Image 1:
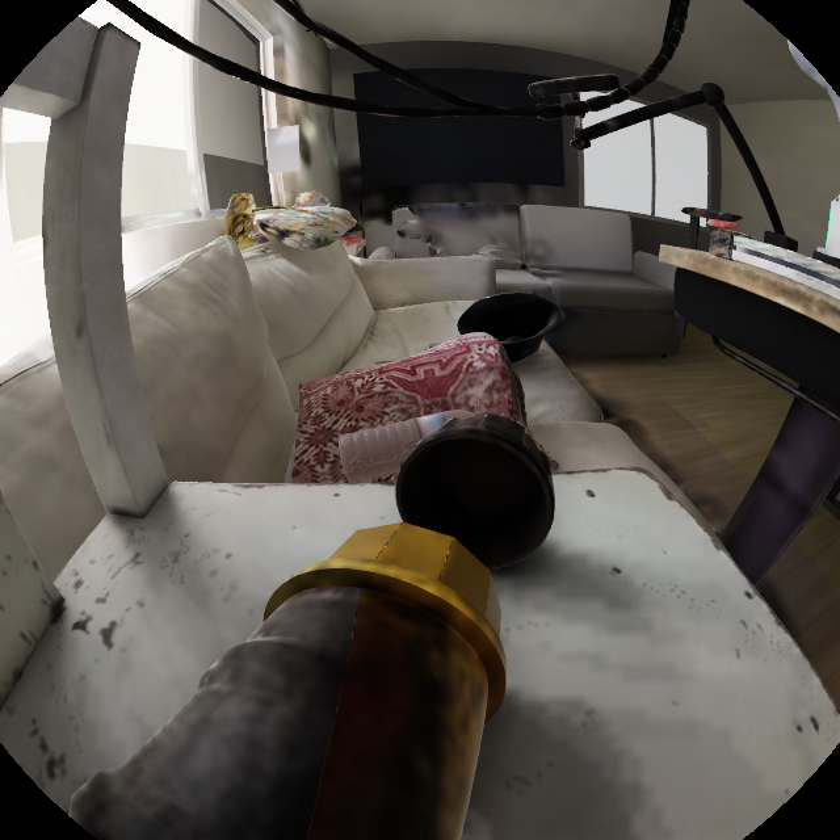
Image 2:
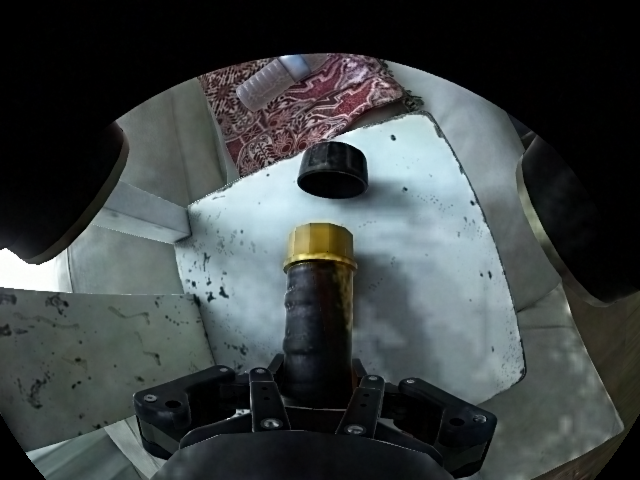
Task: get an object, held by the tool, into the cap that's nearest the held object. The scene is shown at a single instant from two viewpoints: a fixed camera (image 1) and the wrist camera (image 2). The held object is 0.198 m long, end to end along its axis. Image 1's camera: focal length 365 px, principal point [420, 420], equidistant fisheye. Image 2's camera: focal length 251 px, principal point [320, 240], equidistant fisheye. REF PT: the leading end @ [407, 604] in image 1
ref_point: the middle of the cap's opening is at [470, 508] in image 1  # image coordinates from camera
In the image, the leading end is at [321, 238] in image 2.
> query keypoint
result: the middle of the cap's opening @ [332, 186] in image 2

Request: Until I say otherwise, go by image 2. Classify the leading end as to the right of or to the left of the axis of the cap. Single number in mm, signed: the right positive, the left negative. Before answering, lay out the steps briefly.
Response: Leading end at [321, 238], cap at [332, 186]
Gap along the axis ≈ 37.2 mm
Pushed straight in, it lands at [325, 190]
Its miss has a component of 6.5 px to the left
Scale that way ≈ 1.35 px/mm
Offset = 6.5 / 1.35 = 4.8 mm
Answer: -4.8

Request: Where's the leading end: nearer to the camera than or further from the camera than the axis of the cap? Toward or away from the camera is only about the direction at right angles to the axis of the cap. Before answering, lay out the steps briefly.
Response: Image 2: leading end at [321, 238], cap at [332, 186]
Image 1: leading end at [407, 604], cap at [470, 508]
Let g be the gap along the axis, d the offset away from image 2's camera, and s the offset to the right in image 2
s ≈ -4.8 mm
In image 2 it looks 37.5 mm out along the axis: 0.92 g + 0.4 d + 0.01 s = 37.5
In image 1 it looks 28.8 mm out along the axis: 0.58 g + 0.81 d - 0.04 s = 28.8
Solving: g = 37.0 mm, d = 8.8 mm
Answer: Further

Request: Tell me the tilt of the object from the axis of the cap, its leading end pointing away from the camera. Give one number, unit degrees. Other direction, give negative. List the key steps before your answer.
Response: If it were straight, the object would be seen about 78° from end-on
It's seen about 64° from end-on
Its rear end leans 78 - 64 = 14° nearer to the camera, so its leading end points further from the camera
Answer: +14
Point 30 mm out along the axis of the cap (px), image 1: [442, 572]
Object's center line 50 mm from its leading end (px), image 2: [319, 307]
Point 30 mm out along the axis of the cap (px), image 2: [329, 226]
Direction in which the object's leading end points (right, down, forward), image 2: [0.02, -0.90, 0.43]
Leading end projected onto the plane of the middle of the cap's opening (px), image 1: [449, 523]

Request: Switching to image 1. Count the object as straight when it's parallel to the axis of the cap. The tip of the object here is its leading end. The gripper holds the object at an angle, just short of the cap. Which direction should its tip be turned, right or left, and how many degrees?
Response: Right, 2 degrees

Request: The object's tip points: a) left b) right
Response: a
